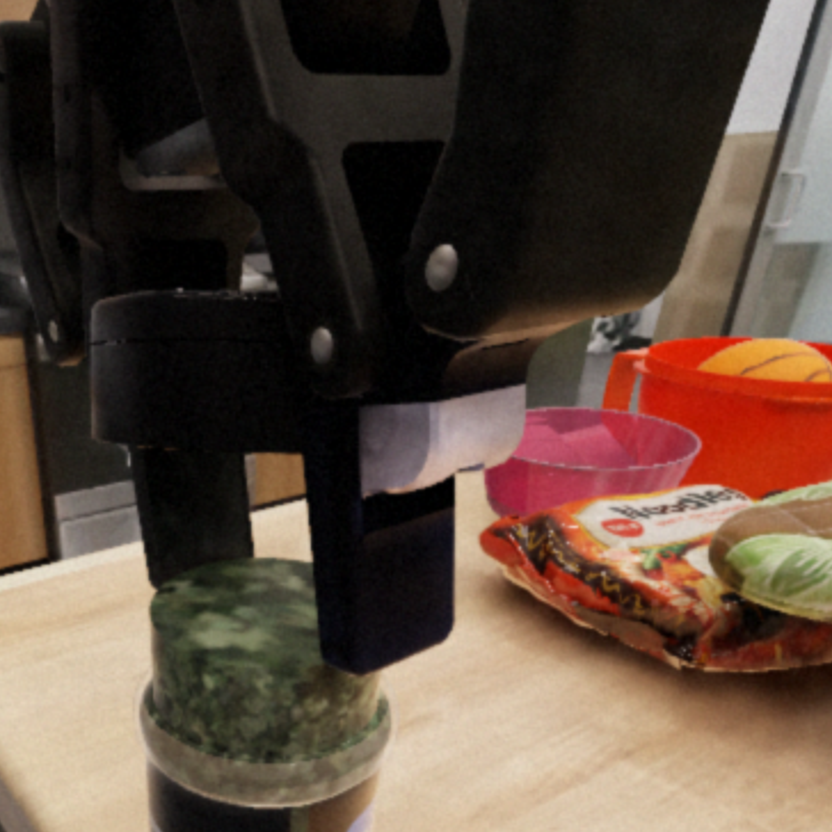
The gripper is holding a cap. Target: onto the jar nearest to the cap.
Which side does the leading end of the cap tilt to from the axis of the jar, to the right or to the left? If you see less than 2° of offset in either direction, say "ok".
ok
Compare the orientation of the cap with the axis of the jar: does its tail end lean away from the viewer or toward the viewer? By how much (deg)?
away, 13°
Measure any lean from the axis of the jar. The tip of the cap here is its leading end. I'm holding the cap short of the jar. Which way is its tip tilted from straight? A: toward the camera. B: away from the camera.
A
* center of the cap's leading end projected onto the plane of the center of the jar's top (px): (245, 599)
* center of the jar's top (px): (267, 606)
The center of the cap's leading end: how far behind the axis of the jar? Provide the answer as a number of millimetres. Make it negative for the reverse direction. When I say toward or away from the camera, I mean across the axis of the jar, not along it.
+2
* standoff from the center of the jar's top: 28 mm
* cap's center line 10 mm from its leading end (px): (251, 375)
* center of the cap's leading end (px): (248, 442)
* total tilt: 13°
